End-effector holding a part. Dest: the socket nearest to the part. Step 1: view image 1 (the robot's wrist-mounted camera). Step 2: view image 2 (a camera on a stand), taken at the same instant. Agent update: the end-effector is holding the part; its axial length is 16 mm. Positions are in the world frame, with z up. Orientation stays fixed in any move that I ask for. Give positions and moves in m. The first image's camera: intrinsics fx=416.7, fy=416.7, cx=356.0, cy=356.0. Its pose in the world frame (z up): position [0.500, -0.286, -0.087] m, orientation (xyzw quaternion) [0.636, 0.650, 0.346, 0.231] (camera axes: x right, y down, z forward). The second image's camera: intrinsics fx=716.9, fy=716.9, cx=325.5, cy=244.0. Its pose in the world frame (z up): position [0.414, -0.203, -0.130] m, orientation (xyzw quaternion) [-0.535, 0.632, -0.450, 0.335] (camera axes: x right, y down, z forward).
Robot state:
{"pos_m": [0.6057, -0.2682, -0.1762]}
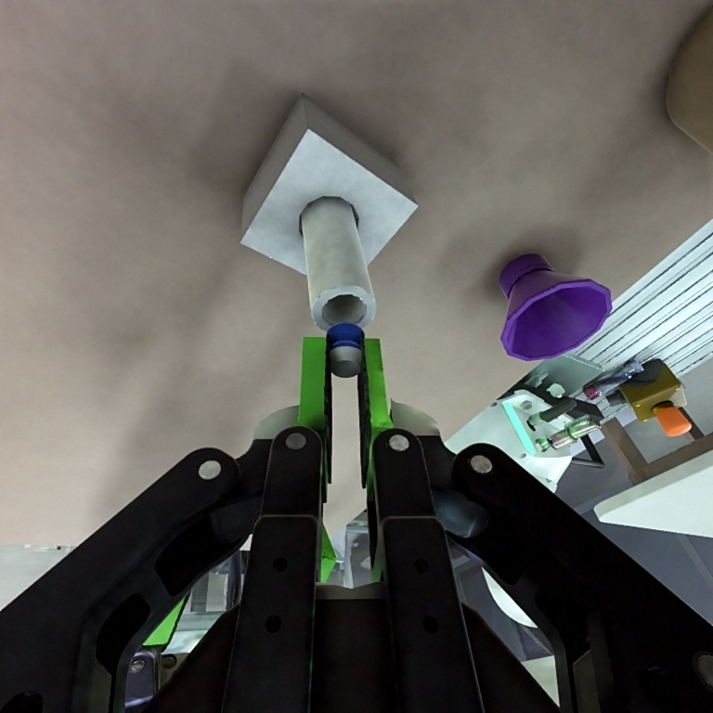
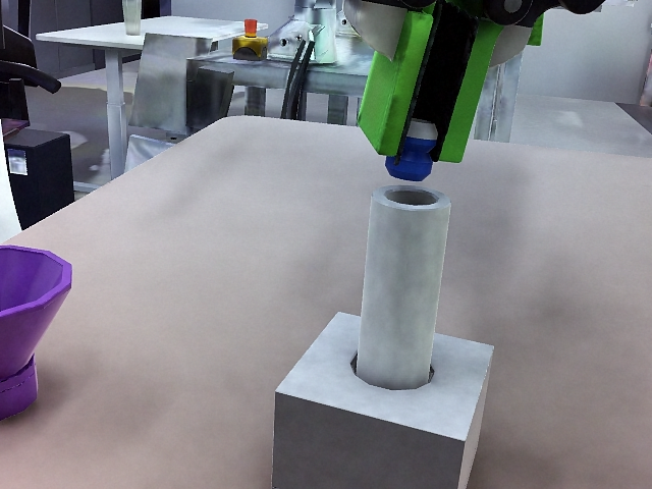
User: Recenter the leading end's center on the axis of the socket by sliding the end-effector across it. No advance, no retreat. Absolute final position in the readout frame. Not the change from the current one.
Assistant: [0.6005, -0.2684, -0.1762]
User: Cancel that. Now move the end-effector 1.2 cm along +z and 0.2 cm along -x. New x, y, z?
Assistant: [0.6037, -0.2682, -0.1642]
